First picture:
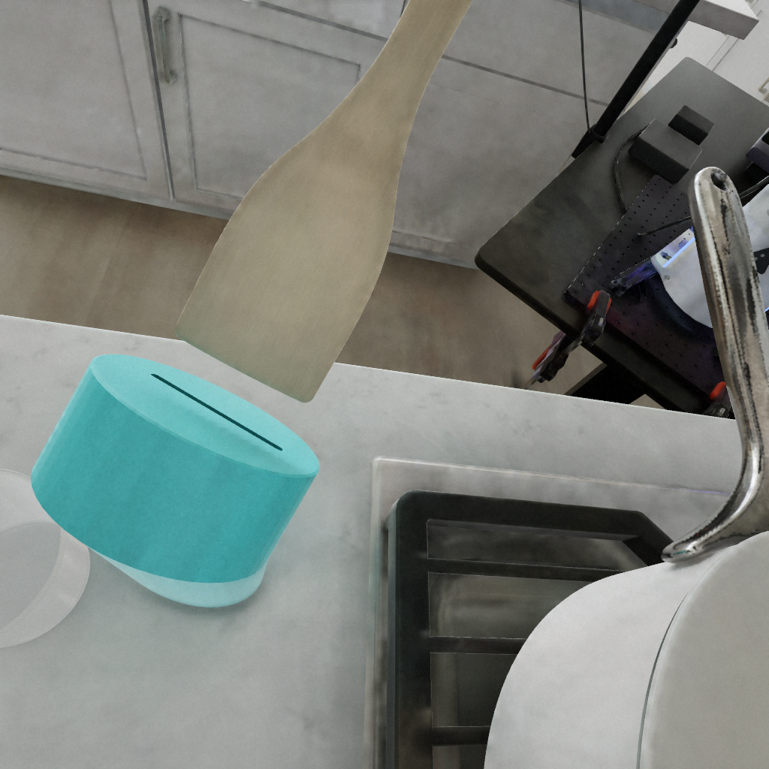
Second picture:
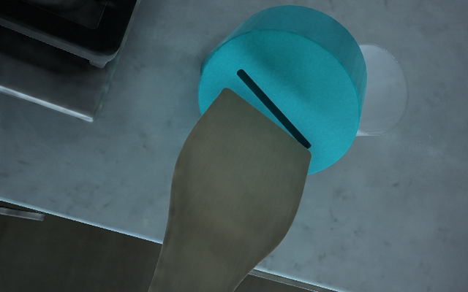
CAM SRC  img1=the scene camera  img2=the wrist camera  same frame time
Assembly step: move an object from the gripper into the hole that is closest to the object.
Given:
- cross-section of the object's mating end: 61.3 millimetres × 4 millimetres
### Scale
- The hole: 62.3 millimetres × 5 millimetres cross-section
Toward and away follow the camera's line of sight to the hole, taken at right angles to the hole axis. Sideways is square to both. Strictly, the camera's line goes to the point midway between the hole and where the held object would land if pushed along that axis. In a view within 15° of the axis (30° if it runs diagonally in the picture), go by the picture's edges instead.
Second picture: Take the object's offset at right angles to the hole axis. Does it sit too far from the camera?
No.
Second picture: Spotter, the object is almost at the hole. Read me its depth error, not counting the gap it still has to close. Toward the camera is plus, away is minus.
+4.9 mm
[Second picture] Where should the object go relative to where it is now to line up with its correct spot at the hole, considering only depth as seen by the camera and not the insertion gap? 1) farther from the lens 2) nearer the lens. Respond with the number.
1
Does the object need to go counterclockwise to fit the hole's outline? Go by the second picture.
No
